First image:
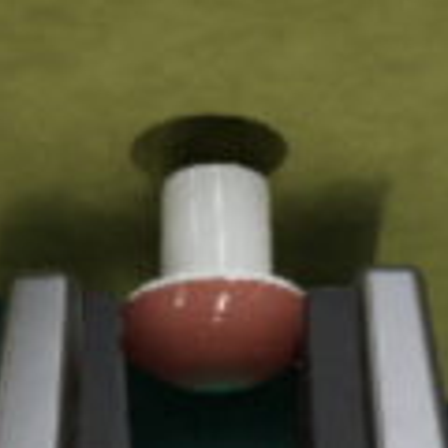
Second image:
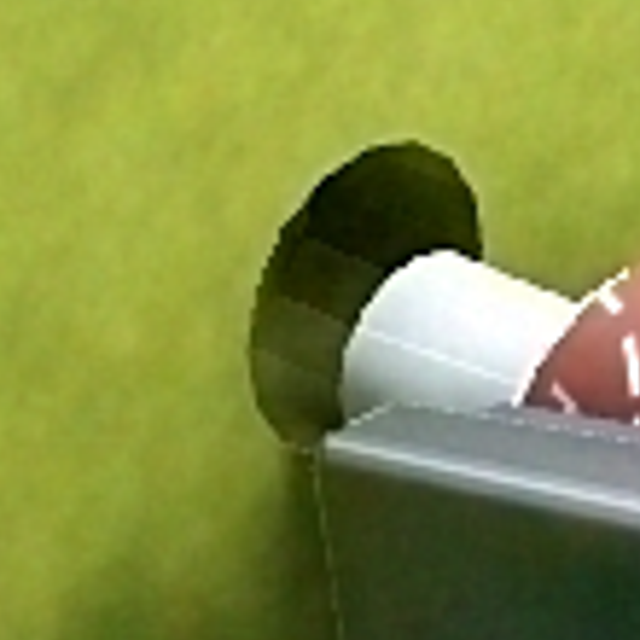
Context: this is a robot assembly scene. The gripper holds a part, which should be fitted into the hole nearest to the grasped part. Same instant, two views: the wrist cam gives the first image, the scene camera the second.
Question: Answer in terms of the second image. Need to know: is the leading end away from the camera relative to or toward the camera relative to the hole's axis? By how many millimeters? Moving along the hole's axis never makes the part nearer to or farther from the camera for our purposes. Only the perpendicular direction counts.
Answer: Away, 1 mm

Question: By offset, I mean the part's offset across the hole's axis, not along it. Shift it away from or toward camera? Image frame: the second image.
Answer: Toward
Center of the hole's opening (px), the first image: [209, 152]
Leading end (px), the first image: [215, 189]
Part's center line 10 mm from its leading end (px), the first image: [217, 335]
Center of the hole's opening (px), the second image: [366, 299]
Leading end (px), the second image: [418, 358]
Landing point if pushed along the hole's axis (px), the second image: [375, 339]
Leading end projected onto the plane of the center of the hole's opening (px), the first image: [215, 163]

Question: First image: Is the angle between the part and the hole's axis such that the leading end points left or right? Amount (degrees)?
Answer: 0 deg

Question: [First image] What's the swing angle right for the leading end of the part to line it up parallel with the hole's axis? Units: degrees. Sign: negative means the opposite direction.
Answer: 0
